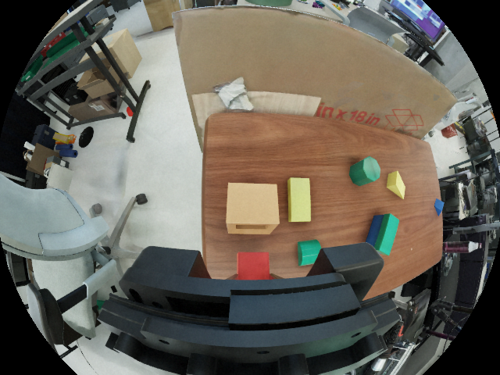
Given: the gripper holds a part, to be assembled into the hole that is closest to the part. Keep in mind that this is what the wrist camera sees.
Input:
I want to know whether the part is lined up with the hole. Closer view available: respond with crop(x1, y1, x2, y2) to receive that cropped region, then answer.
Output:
crop(190, 210, 290, 310)
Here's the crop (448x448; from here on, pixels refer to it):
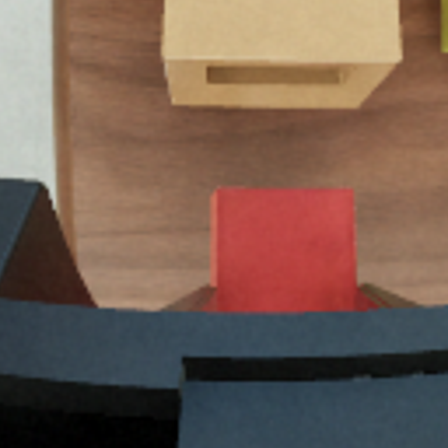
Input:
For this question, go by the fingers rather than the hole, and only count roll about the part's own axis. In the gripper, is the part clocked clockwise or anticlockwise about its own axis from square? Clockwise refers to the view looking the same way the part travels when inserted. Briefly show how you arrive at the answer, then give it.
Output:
Across its leading end, its midline runs from (213, 189) to (347, 188)
Square in the fingers, that would run from (213, 189) to (349, 188)
So it's rolled about 9° clockwise
=> Clockwise
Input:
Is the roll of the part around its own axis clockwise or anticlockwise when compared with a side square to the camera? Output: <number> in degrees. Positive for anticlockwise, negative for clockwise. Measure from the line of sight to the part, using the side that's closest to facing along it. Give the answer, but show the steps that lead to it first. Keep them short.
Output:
Across its leading end, its midline runs from (213, 189) to (347, 188)
Square to the camera, that would run from (213, 189) to (349, 188)
So it's rolled about 10° clockwise
=> -10
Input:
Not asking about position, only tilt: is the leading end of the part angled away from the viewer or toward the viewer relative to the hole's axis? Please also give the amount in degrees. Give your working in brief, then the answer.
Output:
If it were straight, the part would be seen about 85° from end-on
It's seen about 86° from end-on
Its back end leans 86 - 85 = 1° away from the viewer, so its leading end points toward the viewer
=> 1° toward
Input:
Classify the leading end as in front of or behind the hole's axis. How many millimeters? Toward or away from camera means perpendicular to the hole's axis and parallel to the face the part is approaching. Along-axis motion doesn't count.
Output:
Unclear from this view: probably between 4.0 mm in front and 10.0 mm behind. A closer look or another angle would help.
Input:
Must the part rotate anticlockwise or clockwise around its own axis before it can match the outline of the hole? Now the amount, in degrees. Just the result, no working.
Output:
4° anticlockwise
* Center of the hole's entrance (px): (278, 76)
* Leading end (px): (281, 189)
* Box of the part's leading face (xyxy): [210, 186, 355, 191]
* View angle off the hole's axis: 76°
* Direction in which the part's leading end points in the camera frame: [-0.01, -0.91, 0.42]
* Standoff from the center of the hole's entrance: 25.0 mm
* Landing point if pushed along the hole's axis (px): (280, 76)
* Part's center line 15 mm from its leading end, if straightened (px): (281, 259)
